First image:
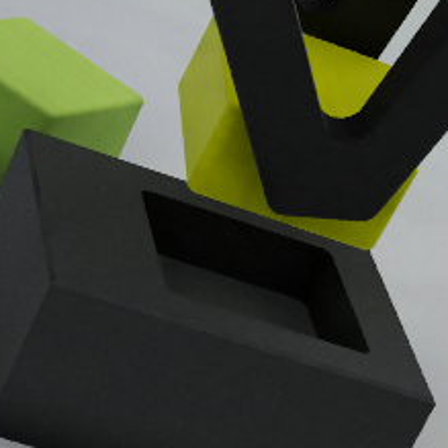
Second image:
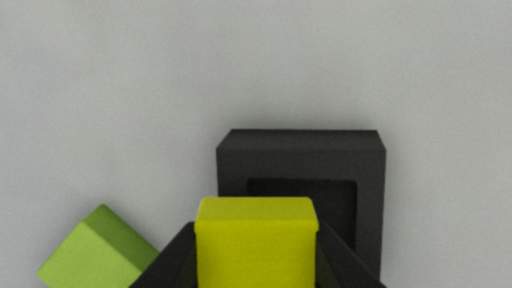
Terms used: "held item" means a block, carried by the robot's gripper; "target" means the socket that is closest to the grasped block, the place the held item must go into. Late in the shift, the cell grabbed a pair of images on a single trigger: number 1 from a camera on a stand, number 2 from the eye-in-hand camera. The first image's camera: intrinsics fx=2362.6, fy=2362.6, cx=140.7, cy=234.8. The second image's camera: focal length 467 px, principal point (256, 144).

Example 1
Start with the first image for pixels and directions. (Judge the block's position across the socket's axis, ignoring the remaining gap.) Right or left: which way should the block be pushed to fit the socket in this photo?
It should be pushed to the right.
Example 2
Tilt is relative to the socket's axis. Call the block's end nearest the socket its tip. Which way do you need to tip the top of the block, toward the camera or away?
away
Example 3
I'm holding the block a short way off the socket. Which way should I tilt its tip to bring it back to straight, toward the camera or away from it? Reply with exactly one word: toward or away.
toward
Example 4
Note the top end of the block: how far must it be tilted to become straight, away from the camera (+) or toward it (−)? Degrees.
7.7°
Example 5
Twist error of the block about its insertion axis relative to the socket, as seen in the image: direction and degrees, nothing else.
clockwise 1.6°
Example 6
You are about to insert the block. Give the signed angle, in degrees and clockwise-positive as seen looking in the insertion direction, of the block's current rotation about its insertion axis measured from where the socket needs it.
+1.6°
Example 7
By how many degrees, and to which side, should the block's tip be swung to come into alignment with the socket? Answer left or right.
2.3 degrees, right
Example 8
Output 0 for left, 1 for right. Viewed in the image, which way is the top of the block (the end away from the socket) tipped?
1
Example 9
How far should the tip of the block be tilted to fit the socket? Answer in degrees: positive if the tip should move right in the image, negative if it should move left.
+2.3°
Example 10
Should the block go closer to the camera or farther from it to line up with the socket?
Closer
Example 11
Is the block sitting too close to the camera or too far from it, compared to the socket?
Too far
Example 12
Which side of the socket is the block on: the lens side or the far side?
the far side
